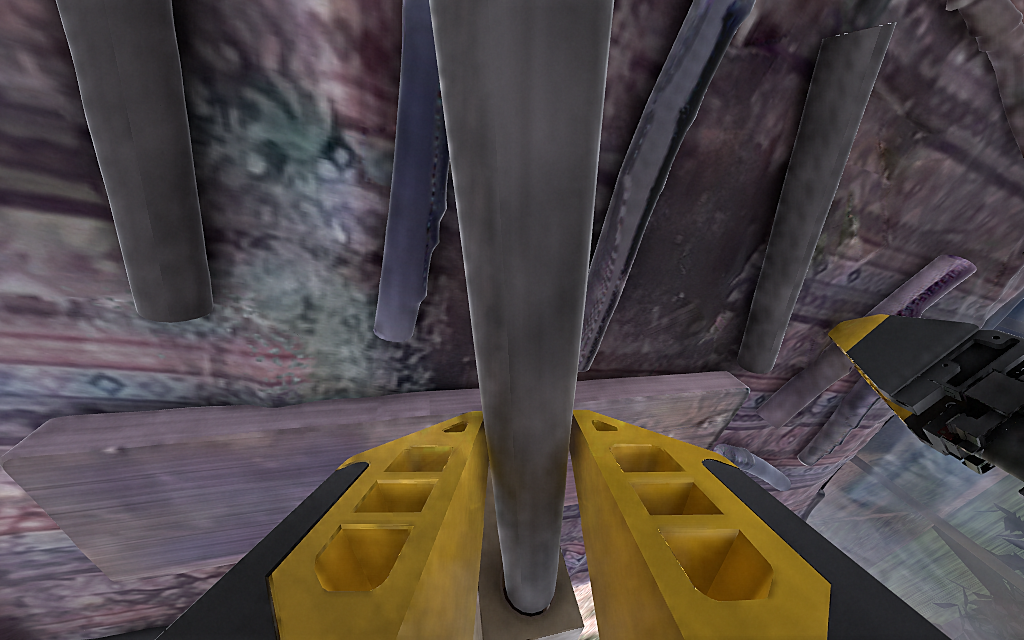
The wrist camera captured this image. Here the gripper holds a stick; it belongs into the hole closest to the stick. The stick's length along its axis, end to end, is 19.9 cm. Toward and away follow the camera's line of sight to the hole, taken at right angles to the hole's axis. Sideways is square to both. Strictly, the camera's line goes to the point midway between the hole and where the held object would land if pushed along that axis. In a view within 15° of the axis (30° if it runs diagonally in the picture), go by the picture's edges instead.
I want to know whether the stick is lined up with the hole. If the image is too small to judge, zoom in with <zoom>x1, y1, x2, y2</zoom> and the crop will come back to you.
<zoom>420, 410, 650, 640</zoom>
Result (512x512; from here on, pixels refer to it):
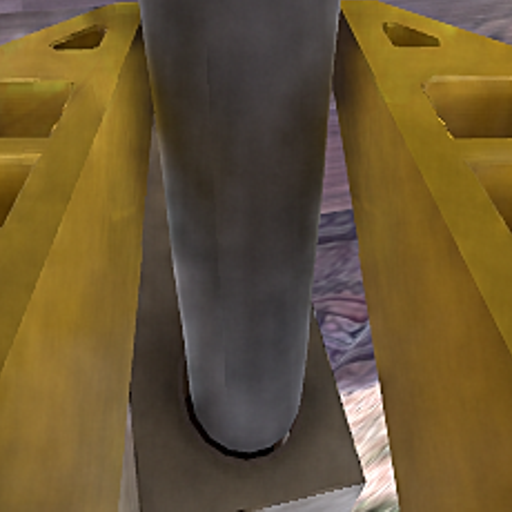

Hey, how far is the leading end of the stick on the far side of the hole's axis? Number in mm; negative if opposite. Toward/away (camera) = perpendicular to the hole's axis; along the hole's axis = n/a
-1.6

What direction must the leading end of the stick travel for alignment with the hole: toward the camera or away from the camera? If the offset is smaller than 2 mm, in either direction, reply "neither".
neither

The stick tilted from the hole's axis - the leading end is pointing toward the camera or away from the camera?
Away

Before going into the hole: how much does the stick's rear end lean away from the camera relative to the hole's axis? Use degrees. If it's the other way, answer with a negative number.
-8

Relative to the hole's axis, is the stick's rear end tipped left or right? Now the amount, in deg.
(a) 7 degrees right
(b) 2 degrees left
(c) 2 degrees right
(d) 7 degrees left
d

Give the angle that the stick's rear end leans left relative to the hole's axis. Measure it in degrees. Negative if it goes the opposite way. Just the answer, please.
7

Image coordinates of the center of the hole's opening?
(241,383)

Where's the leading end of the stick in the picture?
(245,378)

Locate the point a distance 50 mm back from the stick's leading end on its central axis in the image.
(243,261)

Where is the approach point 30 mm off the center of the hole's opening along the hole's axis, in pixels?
(264,308)

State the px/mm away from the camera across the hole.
5.4

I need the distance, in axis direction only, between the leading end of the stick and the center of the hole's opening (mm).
6.2 mm

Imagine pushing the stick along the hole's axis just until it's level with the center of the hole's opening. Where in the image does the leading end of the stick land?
(241,392)

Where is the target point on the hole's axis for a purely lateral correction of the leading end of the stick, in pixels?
(245,369)
